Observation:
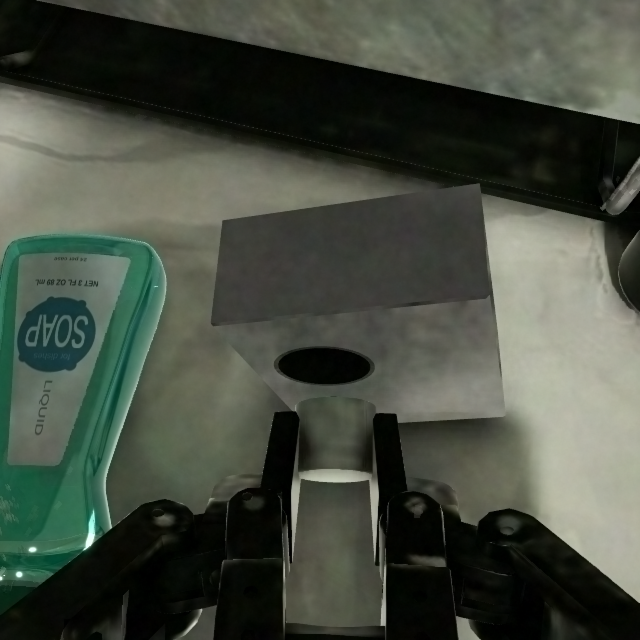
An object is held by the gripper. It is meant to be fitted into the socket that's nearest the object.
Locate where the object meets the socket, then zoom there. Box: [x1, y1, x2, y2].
[210, 280, 420, 490]
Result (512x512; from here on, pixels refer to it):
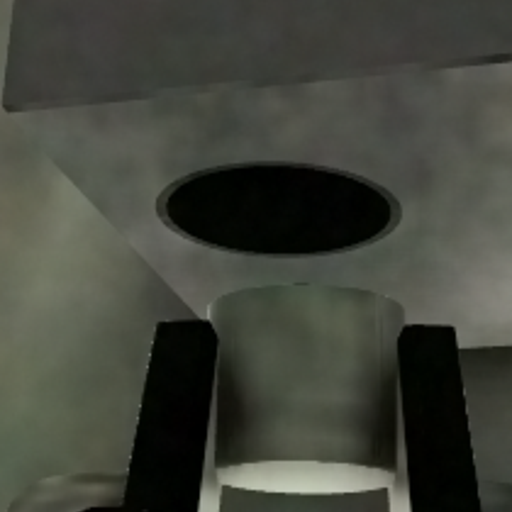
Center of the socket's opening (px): (278, 212)
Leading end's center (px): (306, 310)
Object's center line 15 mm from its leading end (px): (304, 441)
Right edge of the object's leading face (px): (405, 312)
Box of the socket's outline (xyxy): [166, 166, 390, 253]
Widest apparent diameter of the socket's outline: 225 px
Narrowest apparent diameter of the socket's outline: 88 px
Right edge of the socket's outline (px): (391, 215)
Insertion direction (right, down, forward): [0.03, -0.89, 0.45]
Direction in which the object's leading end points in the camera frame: [0.02, -0.92, 0.38]
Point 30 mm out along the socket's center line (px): (269, 490)
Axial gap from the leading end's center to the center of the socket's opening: 5.2 mm
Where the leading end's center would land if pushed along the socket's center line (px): (307, 268)
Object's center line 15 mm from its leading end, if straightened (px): (303, 439)
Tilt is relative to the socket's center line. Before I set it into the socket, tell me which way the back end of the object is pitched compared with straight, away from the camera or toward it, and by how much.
Away from the camera by 4°
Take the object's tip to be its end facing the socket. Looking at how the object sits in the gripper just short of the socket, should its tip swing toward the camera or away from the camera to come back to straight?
Its tip should swing 4° away from the camera.
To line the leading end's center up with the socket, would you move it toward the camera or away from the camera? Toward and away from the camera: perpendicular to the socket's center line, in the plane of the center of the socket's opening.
Toward
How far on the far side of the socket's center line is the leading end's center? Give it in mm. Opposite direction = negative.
16.3
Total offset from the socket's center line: 16.7 mm
